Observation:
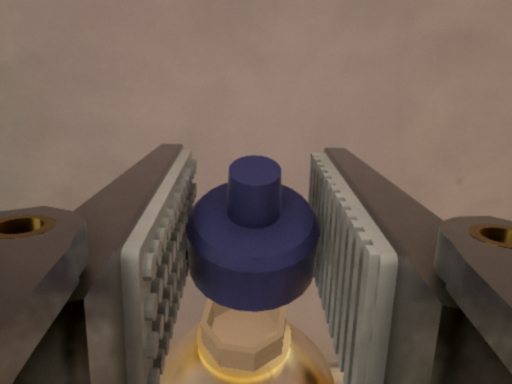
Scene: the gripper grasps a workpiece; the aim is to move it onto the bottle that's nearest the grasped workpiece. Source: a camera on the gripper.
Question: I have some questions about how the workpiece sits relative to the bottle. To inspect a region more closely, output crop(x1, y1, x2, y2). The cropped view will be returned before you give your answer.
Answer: crop(120, 84, 420, 384)
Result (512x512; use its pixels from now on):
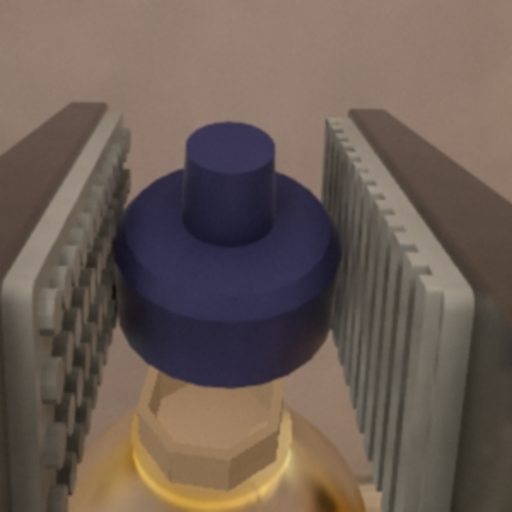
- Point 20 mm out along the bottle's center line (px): (213, 287)
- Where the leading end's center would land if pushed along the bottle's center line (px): (223, 406)
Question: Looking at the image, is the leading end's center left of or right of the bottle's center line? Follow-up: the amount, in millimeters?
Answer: Right, 1.5 mm
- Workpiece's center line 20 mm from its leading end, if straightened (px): (227, 163)
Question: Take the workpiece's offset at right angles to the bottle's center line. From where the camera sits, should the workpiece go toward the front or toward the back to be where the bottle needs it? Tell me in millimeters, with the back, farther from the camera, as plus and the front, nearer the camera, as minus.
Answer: +1.8 mm
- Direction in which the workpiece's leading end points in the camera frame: [-0.03, 0.79, 0.61]
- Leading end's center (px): (225, 301)
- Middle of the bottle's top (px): (212, 395)
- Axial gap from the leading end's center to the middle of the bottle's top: 19.5 mm
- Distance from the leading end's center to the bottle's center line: 2.3 mm
